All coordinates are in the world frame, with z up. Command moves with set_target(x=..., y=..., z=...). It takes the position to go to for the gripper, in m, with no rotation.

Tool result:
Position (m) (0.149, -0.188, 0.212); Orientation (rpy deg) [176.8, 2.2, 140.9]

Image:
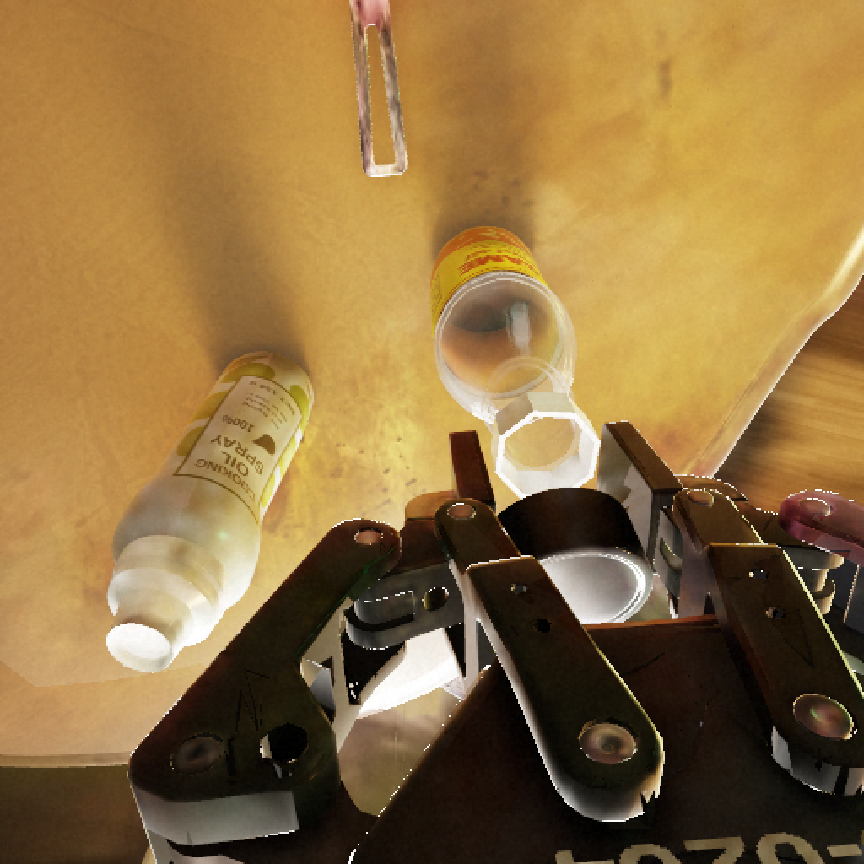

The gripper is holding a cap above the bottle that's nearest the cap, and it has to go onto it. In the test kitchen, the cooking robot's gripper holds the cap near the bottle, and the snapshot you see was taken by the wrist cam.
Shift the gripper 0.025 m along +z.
set_target(x=0.149, y=-0.188, z=0.237)
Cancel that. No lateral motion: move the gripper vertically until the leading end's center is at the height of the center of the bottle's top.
set_target(x=0.149, y=-0.188, z=0.176)
